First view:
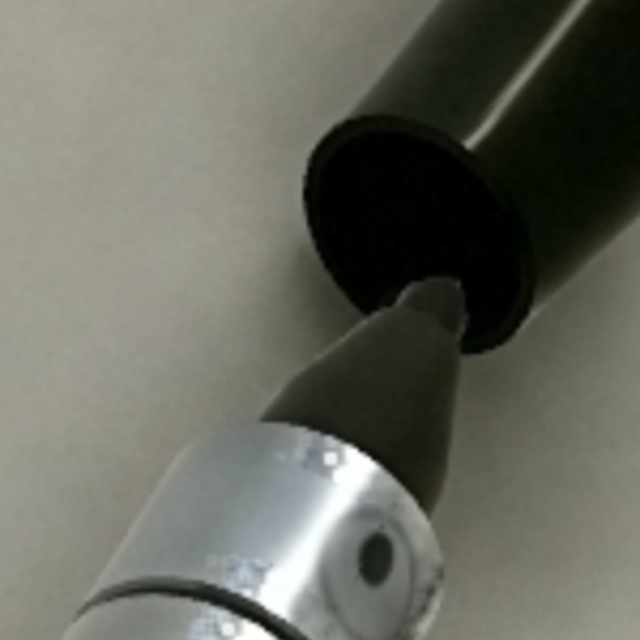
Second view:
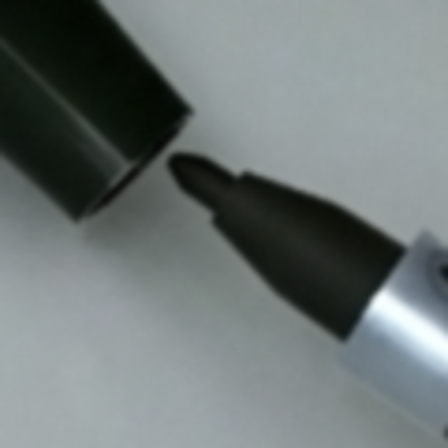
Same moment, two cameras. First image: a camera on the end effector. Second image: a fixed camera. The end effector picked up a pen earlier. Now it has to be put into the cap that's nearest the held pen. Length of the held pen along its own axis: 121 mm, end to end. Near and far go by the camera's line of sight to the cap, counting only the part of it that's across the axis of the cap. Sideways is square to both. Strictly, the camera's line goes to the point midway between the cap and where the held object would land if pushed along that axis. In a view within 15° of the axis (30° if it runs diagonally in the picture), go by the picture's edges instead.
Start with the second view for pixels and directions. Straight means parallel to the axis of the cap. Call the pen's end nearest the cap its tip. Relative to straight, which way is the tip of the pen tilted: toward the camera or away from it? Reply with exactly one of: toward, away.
away
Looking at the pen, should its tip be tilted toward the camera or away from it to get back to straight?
toward
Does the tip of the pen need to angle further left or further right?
Further right
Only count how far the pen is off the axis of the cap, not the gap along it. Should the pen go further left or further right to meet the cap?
left
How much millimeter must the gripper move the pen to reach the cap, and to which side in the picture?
3.0 mm to the left
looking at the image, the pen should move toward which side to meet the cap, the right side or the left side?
the left side
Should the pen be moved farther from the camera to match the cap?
No
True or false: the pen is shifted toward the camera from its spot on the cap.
False
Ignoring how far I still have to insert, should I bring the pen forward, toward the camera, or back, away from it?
I should bring it forward.
